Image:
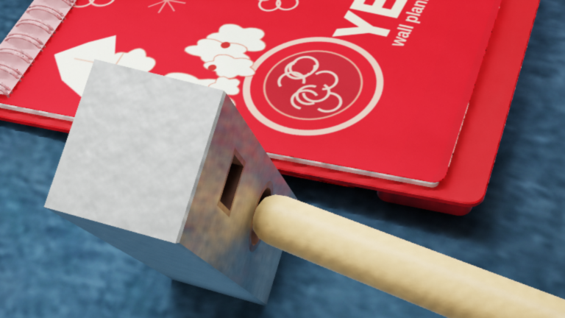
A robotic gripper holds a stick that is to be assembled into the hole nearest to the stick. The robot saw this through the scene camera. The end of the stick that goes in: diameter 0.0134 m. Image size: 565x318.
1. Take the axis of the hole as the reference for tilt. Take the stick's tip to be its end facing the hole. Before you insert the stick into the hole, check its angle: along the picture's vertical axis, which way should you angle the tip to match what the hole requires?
Down

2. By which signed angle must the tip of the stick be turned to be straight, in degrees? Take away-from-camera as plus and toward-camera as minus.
-4°

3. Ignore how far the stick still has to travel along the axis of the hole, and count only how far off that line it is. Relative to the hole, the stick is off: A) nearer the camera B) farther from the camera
A

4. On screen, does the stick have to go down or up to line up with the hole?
Down

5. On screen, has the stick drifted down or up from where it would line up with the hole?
Up

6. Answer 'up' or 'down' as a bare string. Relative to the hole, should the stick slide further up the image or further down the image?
down
